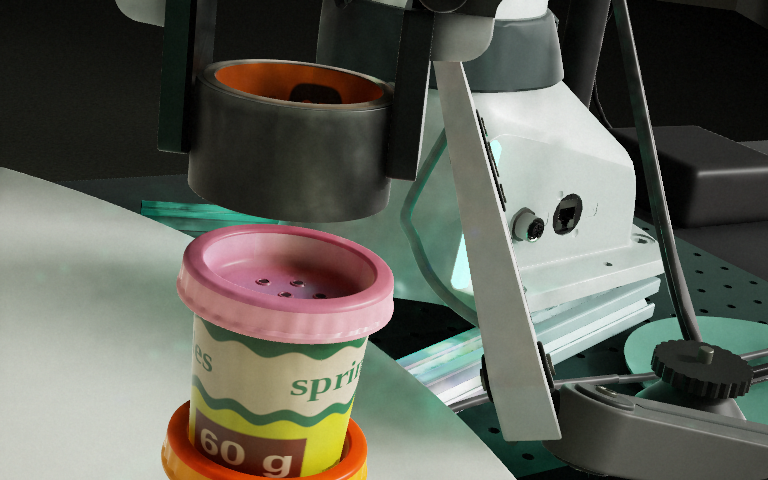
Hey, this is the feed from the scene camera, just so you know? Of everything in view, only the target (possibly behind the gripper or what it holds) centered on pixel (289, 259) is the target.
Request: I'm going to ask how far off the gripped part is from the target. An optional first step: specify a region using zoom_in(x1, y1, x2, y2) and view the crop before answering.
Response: zoom_in(130, 10, 520, 400)
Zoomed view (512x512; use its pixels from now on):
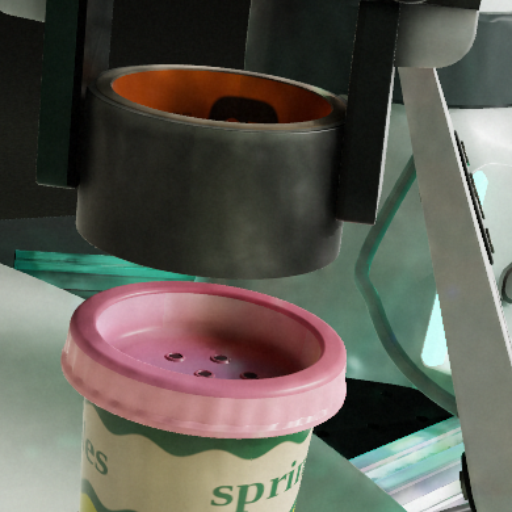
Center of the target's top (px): x=209, y=327
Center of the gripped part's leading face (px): x=208, y=236
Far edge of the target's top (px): x=214, y=281
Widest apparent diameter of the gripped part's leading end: 265 px
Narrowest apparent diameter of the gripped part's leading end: 81 px
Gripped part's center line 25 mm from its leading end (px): x=222, y=96
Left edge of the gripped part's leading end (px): x=74, y=222
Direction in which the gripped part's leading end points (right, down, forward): [-0.12, 0.93, 0.34]
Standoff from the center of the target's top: 17 mm
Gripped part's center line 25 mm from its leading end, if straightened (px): x=225, y=97
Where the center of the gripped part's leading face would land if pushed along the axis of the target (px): x=197, y=328
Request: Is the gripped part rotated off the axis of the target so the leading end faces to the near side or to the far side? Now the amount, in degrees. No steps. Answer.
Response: Near side, 1°
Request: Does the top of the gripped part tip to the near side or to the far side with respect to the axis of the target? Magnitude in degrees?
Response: Far side, 1°
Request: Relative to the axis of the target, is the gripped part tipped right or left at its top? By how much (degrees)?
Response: Left, 1°
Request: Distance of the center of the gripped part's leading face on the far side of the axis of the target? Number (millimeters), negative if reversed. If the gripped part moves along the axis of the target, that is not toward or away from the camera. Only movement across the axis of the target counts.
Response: -1
